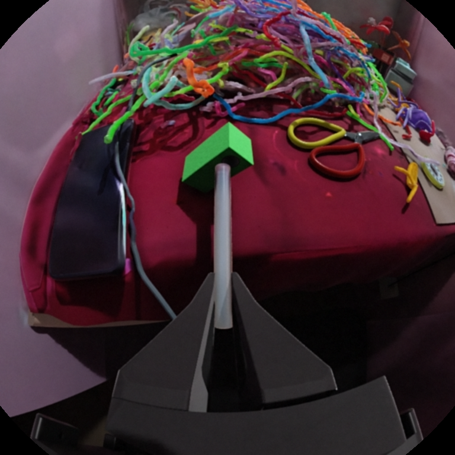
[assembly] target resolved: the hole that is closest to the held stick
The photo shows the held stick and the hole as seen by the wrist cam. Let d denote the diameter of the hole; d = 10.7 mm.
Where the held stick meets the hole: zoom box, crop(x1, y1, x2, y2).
crop(170, 120, 270, 220)
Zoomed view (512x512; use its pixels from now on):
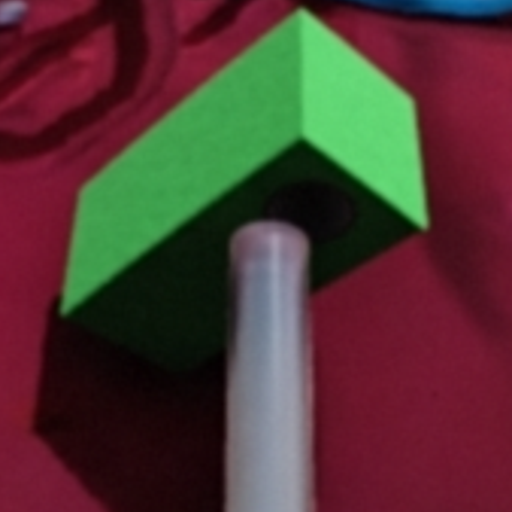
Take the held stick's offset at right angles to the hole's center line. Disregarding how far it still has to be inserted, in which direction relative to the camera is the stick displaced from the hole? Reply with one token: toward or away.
away
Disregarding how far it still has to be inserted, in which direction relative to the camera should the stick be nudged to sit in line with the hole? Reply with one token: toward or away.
toward
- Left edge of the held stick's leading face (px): (230, 244)
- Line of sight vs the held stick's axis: 55 degrees
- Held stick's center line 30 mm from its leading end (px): (269, 458)
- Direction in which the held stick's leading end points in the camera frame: [-0.01, -0.95, 0.30]
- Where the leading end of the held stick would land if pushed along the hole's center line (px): (269, 222)
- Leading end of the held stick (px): (269, 243)
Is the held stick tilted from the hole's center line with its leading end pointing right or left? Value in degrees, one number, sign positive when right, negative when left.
-1
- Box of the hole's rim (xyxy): [268, 185, 350, 240]
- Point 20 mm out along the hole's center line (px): (311, 337)
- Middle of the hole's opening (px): (309, 213)
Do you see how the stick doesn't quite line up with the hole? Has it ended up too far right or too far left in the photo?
It's ended up too far left.
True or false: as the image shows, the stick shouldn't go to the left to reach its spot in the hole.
True
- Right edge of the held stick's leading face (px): (307, 243)
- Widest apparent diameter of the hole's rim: 82 px
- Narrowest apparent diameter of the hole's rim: 55 px
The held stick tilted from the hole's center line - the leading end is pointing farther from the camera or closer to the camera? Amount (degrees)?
Closer, 7 degrees
